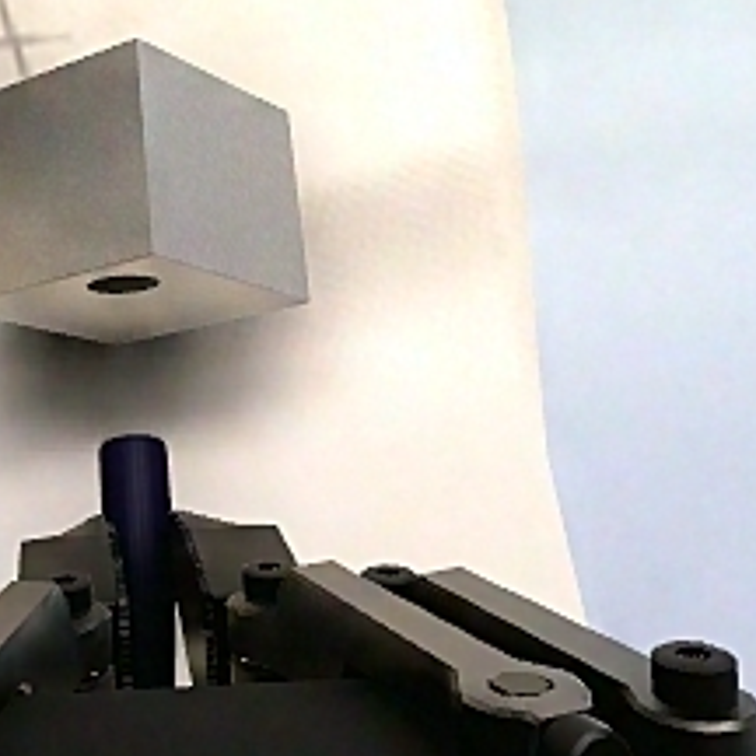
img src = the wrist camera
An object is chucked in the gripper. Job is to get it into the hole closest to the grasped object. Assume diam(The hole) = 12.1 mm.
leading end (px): [132, 444]
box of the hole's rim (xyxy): [86, 274, 159, 293]
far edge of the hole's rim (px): [123, 293]

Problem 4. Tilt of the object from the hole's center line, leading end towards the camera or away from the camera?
away
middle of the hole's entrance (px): [123, 284]
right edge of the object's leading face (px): [166, 442]
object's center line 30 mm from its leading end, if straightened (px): [145, 642]
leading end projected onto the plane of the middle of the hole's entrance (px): [121, 289]

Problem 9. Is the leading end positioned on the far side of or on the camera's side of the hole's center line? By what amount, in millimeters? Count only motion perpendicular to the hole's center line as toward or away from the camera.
Unclear from this view: somewhere between 4 mm to the camera's side and 7 mm to the far side. I'd look again from closer, or from another side.
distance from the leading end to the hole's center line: 3 mm
